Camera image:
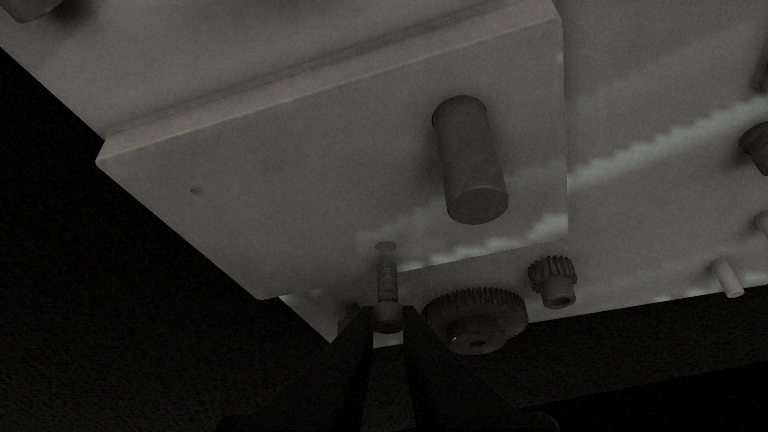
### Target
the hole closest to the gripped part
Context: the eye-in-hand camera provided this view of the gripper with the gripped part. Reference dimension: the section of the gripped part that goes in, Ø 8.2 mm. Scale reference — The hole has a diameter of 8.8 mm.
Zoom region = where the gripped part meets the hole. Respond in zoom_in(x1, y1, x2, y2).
zoom_in(300, 220, 430, 350)
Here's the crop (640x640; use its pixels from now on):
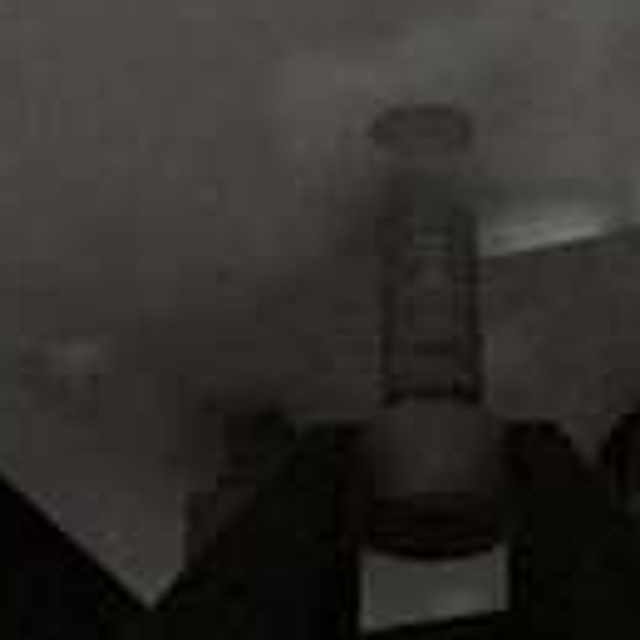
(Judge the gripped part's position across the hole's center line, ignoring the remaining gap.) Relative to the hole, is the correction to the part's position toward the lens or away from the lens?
Toward the lens
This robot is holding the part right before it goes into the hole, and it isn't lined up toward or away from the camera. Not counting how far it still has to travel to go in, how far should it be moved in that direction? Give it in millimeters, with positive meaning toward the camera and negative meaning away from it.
+3.2 mm
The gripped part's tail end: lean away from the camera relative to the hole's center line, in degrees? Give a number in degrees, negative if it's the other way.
-1
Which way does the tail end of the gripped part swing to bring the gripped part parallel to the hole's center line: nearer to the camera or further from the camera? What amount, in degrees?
1° further
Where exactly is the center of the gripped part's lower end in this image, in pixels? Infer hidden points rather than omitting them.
x=428, y=224
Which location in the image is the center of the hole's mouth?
x=422, y=134
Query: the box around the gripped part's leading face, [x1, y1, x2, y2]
[380, 197, 476, 249]
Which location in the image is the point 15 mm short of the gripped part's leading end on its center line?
x=431, y=378
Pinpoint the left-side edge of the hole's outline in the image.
x=370, y=136
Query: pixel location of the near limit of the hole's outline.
x=421, y=104
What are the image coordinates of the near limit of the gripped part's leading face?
x=427, y=196
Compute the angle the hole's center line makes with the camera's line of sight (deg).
56
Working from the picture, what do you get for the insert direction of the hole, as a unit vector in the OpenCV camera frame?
[-0.03, -0.78, 0.62]
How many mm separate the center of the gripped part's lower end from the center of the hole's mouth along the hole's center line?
7.1 mm
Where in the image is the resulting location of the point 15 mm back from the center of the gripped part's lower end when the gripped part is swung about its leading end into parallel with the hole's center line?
x=435, y=380
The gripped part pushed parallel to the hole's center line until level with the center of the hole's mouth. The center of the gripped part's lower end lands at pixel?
x=425, y=154
